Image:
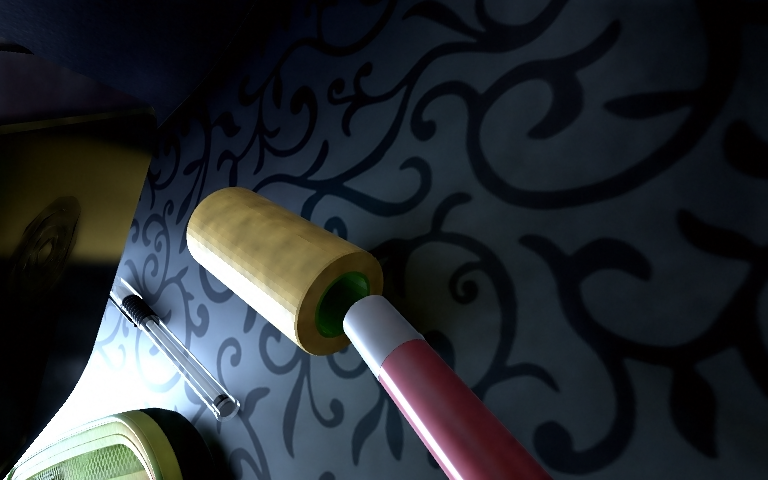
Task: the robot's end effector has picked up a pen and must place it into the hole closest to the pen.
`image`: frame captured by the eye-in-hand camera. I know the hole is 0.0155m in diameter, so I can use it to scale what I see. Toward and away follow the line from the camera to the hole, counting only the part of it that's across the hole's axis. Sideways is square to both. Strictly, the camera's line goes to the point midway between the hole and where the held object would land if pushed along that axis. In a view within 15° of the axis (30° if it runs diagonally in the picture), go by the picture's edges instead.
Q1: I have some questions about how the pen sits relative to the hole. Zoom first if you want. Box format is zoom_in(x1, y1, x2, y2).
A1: zoom_in(170, 40, 610, 480)
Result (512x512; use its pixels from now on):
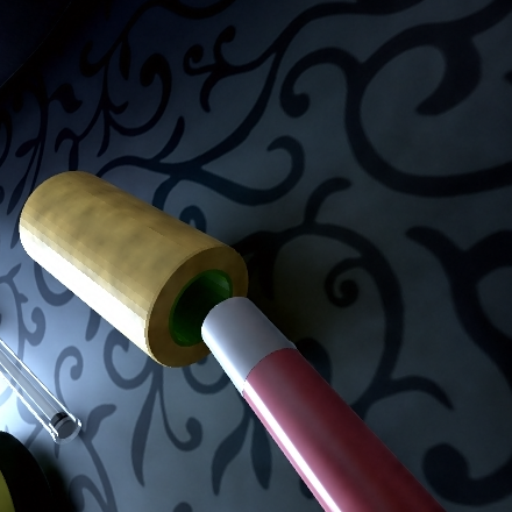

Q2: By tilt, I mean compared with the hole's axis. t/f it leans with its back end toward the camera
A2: true

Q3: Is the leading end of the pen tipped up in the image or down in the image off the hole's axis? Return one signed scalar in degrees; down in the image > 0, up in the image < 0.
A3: -13

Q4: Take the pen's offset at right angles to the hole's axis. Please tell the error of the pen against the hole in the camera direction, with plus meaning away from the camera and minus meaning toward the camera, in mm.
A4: -6 mm

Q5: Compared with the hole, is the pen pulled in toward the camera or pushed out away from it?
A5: Pulled in
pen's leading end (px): [226, 319]
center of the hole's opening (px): [202, 308]
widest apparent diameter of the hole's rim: 77 px
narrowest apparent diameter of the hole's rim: 46 px
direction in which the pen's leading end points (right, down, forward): [-0.51, -0.45, 0.73]

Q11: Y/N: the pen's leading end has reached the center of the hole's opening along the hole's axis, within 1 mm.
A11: no
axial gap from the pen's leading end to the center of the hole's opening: 10 mm
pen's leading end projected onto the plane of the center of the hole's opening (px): [190, 295]
